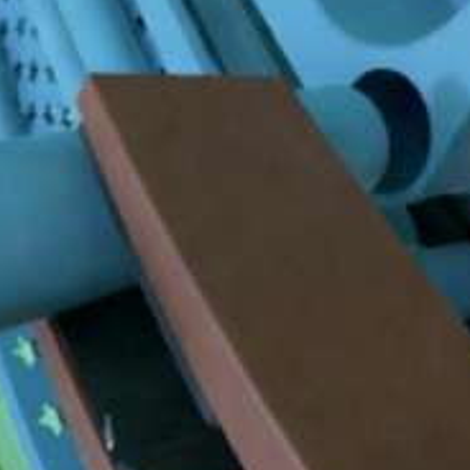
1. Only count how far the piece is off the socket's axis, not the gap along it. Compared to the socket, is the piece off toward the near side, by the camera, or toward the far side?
Toward the far side, 4.0 mm.
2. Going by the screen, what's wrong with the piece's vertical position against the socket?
It's low
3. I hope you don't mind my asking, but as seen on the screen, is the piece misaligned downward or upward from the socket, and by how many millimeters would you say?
Downward, 0.8 mm
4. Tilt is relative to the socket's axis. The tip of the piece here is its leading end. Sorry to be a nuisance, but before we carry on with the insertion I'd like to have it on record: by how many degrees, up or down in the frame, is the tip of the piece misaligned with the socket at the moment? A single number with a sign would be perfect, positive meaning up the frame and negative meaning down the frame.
+8°
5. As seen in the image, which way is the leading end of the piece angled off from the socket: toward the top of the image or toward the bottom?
top
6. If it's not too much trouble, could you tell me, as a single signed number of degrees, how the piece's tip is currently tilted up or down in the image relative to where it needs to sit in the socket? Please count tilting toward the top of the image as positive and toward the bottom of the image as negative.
+8°
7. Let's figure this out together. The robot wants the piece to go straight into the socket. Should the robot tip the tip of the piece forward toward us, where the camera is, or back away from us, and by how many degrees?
Forward toward us, 6 degrees.
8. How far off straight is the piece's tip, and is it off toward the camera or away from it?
6°, away from the camera
